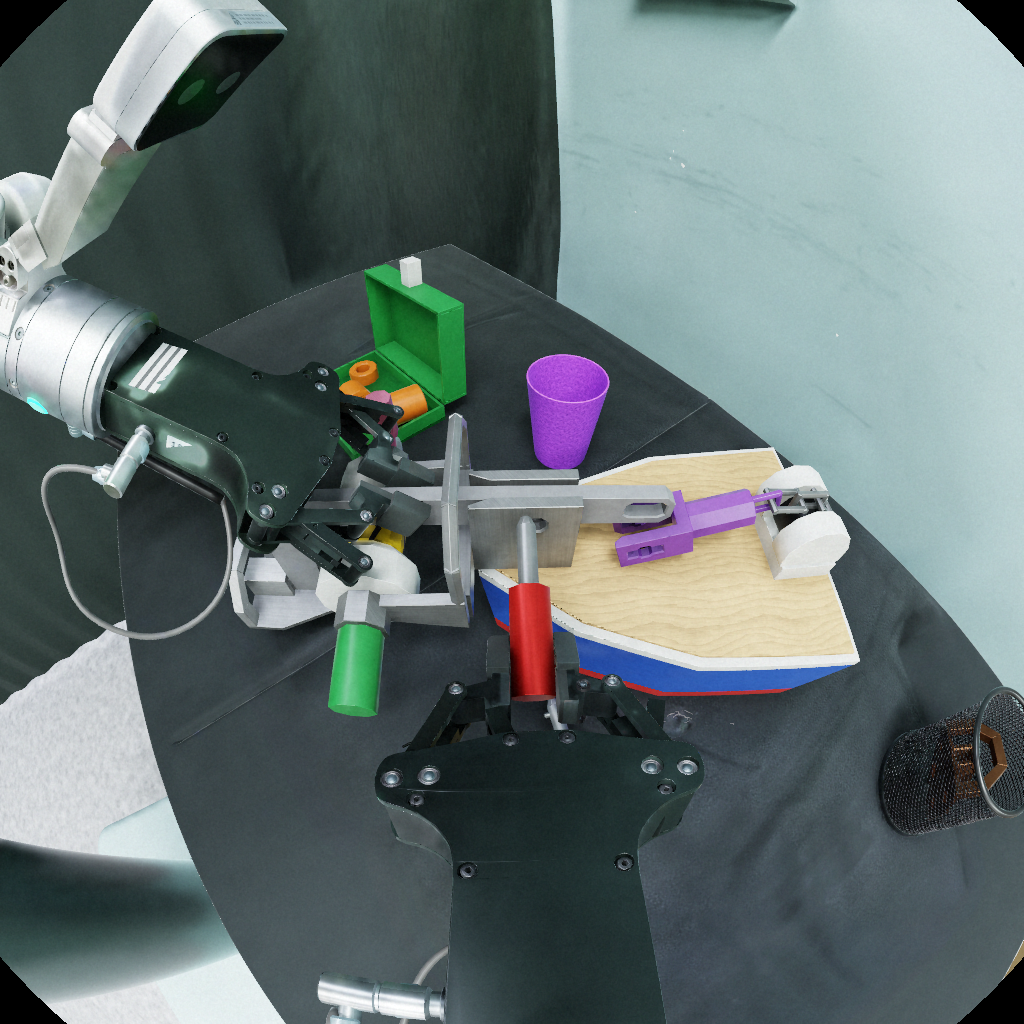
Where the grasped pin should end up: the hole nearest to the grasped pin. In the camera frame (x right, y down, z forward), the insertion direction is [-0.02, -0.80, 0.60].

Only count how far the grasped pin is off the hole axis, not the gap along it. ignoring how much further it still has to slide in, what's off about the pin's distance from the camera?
it's too close
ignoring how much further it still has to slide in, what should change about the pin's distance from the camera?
make it farther
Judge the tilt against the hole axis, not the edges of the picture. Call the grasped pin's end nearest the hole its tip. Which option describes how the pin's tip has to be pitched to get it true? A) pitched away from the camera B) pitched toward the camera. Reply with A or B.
A
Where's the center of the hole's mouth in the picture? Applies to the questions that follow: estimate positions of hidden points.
(536, 525)
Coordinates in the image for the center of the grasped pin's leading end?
(525, 517)
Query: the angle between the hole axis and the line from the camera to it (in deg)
55
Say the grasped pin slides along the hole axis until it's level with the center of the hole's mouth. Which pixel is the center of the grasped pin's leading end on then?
(525, 512)
